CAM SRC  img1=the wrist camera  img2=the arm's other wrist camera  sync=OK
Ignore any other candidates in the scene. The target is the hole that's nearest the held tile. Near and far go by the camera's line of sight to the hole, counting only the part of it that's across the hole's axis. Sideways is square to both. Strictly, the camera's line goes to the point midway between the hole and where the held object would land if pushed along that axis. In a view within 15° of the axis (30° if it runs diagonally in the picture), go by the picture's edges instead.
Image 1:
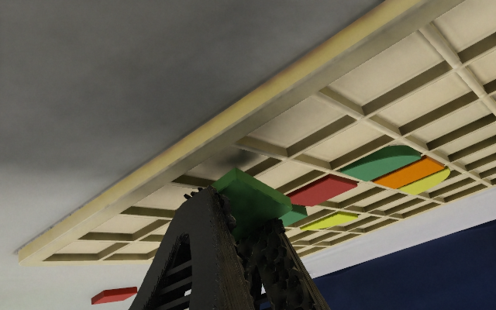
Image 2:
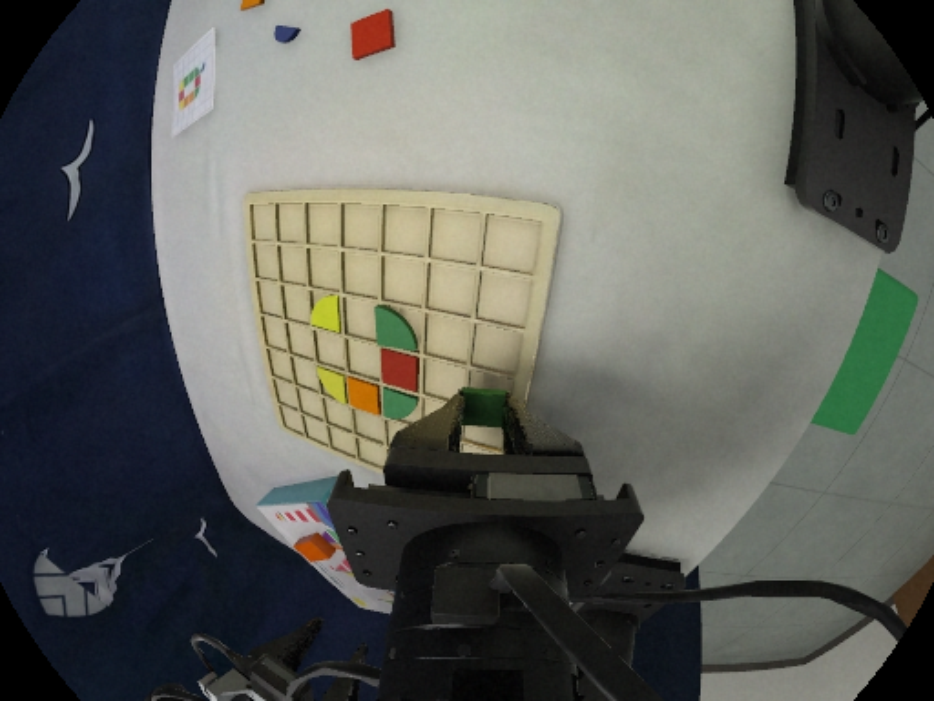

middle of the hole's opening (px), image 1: (227, 170)
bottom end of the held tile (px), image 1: (235, 202)
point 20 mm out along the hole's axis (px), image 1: (240, 227)
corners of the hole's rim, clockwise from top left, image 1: (170, 181), (229, 145), (283, 160), (226, 191)
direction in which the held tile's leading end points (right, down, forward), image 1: [-0.11, -0.74, 0.67]
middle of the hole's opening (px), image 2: (489, 394)
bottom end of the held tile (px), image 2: (483, 405)
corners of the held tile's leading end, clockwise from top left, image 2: (461, 386), (508, 389), (503, 422), (459, 419)
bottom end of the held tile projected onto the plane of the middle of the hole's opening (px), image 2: (489, 394)
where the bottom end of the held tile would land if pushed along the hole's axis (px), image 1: (228, 170)
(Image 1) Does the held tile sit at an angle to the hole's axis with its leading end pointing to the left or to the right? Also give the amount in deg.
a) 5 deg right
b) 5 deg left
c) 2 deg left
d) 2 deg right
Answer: a
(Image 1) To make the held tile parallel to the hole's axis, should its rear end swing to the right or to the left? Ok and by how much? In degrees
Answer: right, 5 deg
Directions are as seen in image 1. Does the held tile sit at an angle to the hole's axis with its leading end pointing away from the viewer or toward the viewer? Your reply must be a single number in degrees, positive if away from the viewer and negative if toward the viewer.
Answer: 18
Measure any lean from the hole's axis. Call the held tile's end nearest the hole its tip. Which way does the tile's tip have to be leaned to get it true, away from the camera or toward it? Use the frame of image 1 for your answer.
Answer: Toward
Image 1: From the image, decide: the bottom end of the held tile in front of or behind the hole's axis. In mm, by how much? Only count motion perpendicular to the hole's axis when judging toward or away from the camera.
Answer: 0.0 mm
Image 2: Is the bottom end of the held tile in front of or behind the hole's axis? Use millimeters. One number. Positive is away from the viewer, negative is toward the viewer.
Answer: 0.2
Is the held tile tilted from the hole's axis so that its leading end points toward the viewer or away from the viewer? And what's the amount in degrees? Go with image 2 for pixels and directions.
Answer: toward, 2 deg
